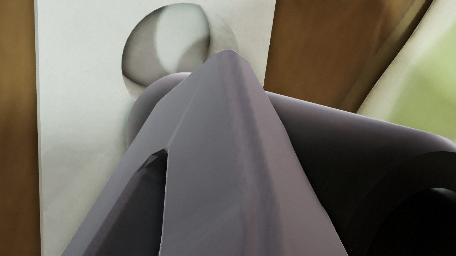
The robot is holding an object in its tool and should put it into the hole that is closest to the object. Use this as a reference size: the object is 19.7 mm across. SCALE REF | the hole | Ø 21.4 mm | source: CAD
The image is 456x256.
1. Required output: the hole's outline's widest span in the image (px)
121 px

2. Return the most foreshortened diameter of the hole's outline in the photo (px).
113 px

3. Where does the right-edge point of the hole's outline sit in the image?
(239, 58)

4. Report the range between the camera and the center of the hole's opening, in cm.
9.1 cm

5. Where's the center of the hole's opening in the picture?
(182, 63)

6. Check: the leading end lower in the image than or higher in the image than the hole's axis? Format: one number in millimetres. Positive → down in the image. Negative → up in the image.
+9

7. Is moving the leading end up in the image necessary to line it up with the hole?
yes

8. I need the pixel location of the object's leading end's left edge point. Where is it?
(124, 137)

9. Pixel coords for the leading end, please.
(179, 128)

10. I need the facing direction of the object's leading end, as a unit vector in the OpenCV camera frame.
[-0.43, -0.19, 0.88]

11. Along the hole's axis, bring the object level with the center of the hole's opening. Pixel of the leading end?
(170, 114)

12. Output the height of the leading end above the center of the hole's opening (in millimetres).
7 mm

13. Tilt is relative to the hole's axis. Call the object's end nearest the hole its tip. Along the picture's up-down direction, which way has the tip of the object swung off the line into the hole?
Downward

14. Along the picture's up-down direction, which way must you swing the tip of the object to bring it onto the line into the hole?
Upward
